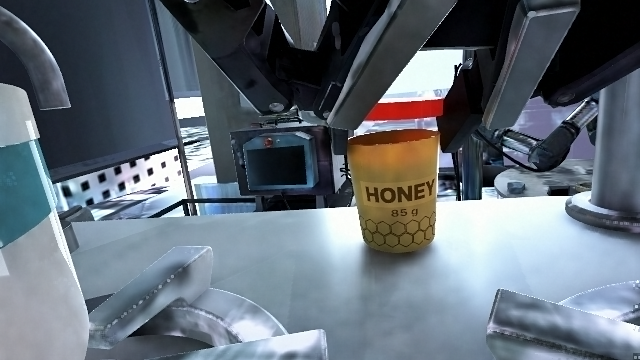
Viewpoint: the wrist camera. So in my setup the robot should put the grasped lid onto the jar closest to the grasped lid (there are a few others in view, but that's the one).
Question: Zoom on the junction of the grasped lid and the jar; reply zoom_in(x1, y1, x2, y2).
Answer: zoom_in(310, 40, 490, 220)
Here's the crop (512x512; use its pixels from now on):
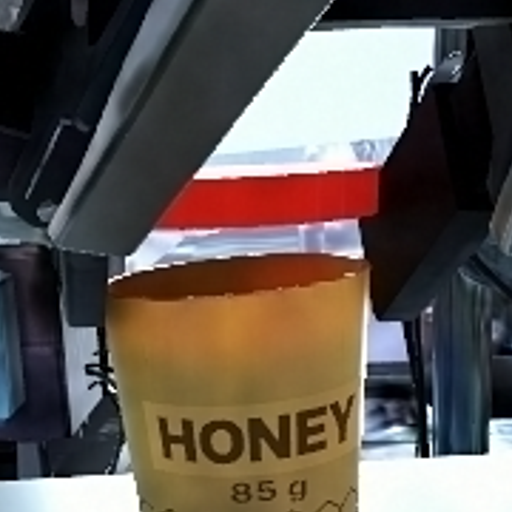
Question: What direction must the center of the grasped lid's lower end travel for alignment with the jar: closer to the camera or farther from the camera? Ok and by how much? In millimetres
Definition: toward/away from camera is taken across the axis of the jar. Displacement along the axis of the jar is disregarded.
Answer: Unclear from this view: somewhere between 18.0 mm closer and 4.0 mm closer. I'd look again from closer, or from another side.
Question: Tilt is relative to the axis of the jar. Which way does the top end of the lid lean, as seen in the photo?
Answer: Right
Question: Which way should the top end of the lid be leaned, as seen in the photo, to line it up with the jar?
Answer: Left
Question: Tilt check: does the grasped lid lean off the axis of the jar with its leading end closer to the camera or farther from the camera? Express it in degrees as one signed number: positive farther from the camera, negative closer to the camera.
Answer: -1
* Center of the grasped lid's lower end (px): [227, 216]
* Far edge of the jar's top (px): [228, 254]
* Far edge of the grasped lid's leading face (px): [227, 205]
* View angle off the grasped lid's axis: 85°
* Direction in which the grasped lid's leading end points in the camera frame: [0.05, 0.97, 0.25]
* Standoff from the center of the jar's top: 8.8 mm
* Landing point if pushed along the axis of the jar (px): [231, 266]
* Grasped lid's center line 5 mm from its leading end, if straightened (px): [226, 186]
